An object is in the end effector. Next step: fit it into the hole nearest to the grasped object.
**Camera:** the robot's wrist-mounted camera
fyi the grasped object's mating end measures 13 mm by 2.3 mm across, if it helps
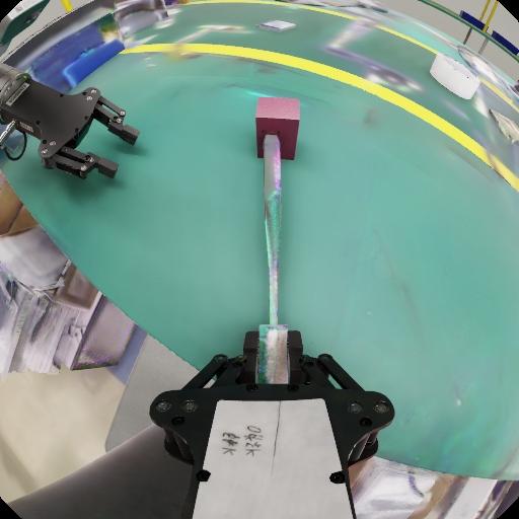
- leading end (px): (271,135)
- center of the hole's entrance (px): (270,132)
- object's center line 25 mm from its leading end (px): (271,159)
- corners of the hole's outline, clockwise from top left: (261,129), (279,130), (279,134), (261,133)
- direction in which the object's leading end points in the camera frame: [0.01, -0.97, 0.24]
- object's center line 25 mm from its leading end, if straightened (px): (269,157)
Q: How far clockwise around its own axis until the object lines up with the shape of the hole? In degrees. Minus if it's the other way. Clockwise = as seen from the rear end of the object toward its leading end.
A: -7
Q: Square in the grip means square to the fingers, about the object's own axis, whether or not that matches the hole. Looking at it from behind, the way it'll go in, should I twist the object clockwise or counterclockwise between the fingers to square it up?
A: counterclockwise
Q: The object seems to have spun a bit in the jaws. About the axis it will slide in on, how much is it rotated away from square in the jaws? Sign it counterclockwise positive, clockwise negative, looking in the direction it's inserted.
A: -9°
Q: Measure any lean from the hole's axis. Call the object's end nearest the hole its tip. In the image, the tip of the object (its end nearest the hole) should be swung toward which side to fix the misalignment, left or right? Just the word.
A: right
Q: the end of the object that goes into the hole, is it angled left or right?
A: left
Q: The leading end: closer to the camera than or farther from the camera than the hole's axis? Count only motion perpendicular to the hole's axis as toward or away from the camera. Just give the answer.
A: farther
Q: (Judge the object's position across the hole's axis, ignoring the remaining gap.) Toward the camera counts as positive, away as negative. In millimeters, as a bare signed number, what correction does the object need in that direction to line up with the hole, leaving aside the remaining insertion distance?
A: 2.0
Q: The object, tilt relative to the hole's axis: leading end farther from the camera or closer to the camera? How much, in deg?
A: 4° closer
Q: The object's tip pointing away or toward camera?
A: toward
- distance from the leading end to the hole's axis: 0.22 cm
